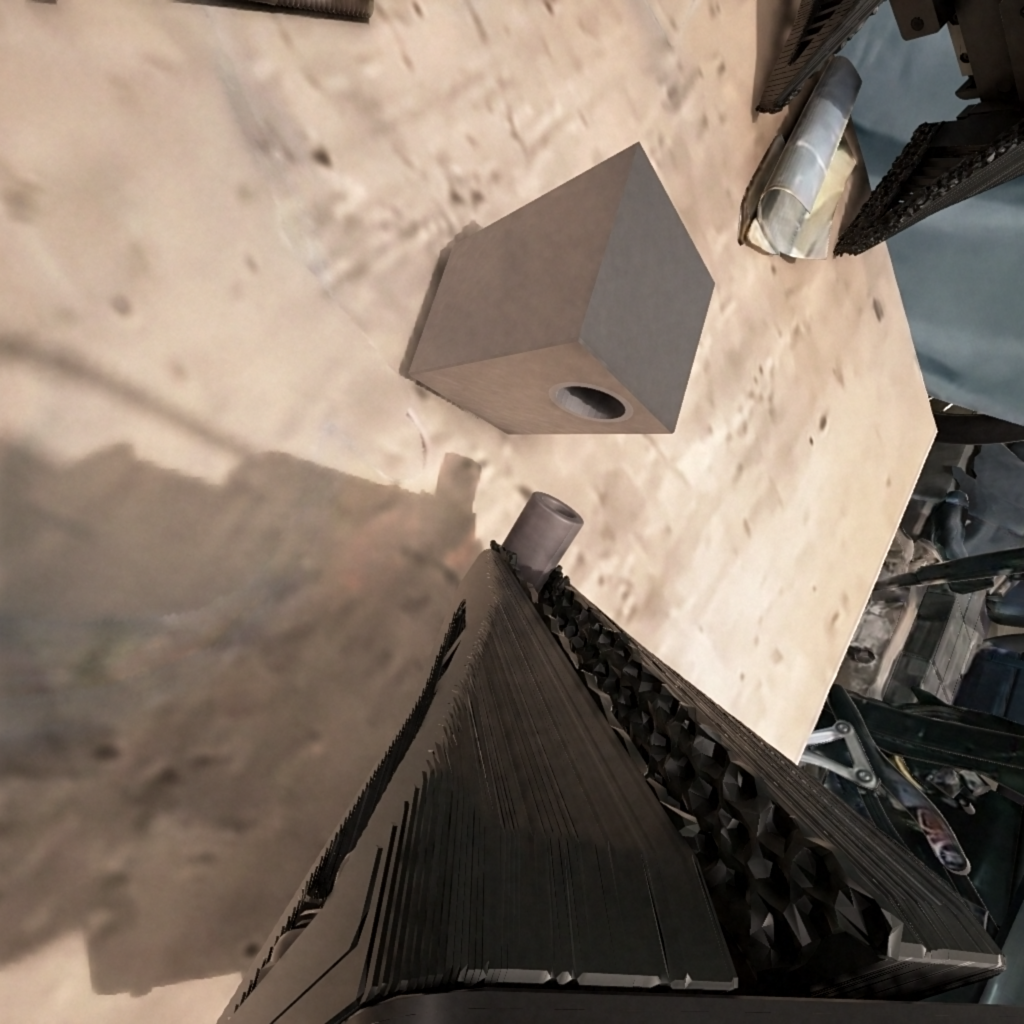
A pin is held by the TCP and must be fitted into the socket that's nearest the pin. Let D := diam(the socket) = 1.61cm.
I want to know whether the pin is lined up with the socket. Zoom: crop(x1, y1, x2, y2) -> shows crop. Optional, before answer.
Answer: crop(470, 300, 760, 590)
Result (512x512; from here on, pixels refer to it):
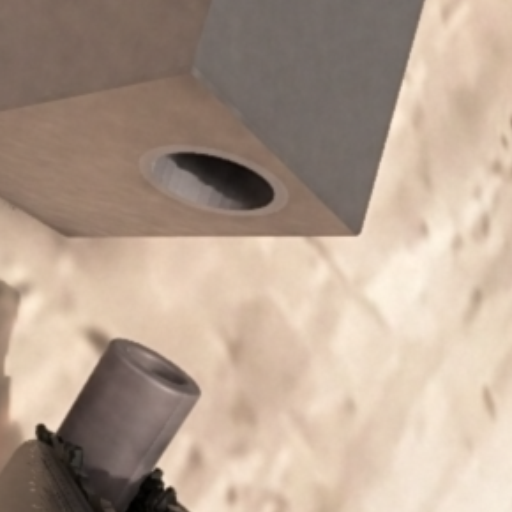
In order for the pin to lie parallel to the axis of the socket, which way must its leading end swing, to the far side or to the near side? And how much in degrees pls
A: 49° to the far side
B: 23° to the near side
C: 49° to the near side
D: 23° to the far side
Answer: D
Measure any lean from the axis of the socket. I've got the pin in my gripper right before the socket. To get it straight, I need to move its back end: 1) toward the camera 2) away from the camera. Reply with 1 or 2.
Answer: 1
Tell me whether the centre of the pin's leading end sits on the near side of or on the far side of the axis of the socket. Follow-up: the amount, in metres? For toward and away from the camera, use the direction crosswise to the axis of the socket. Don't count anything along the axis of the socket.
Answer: far side, 0.0005 m
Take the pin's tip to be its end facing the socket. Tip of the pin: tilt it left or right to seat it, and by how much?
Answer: Left by 15°
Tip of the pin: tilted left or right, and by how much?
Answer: Right by 15°
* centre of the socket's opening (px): (212, 183)
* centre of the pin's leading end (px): (157, 365)
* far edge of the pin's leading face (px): (165, 356)
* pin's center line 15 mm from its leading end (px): (98, 458)
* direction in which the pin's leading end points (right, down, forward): [0.48, -0.82, -0.30]
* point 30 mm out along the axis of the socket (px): (145, 404)
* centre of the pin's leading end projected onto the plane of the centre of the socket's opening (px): (211, 184)
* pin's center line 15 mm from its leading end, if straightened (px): (123, 479)
